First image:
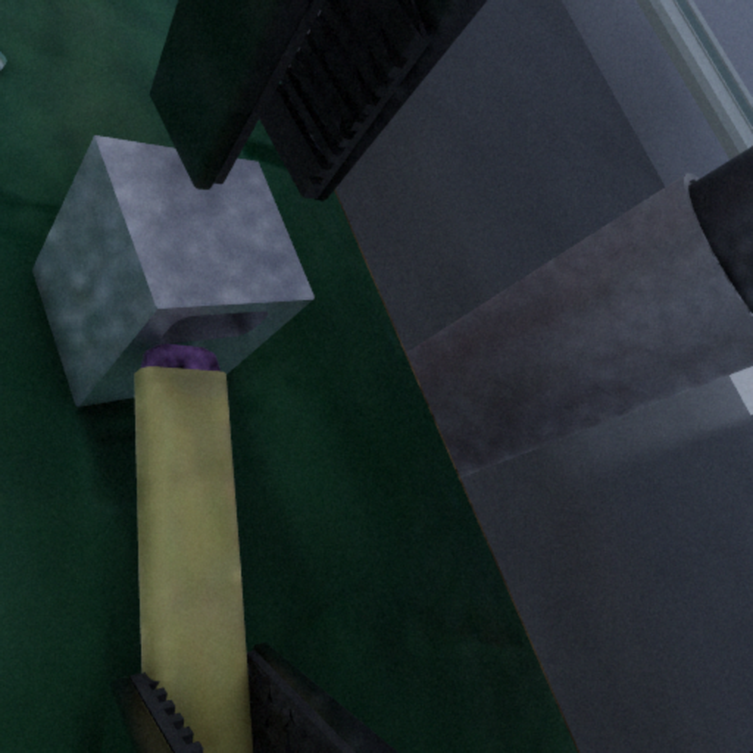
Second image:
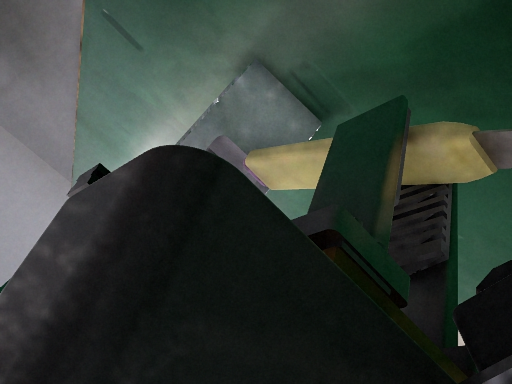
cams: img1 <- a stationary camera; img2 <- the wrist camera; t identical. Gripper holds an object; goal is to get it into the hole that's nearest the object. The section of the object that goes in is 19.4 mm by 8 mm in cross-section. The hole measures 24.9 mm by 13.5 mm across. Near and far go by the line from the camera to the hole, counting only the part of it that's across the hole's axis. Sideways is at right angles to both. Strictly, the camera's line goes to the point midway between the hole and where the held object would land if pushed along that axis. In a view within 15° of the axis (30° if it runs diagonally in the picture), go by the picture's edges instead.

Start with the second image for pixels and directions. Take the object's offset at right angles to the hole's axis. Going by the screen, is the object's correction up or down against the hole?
The correction is up on the screen.
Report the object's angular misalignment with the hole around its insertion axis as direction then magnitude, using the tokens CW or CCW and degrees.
CCW 3
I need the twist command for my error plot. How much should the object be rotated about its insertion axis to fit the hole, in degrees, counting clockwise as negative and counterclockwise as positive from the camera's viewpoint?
-3°
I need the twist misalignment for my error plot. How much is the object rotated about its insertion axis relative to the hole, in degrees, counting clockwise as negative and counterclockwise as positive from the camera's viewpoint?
3°
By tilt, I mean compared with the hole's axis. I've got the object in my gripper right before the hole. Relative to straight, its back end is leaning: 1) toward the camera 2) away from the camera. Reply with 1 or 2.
2
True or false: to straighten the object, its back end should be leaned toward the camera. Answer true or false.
true
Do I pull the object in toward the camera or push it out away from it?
Pull it in toward the camera, 7 mm.
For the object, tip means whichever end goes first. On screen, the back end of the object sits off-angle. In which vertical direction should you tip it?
Up
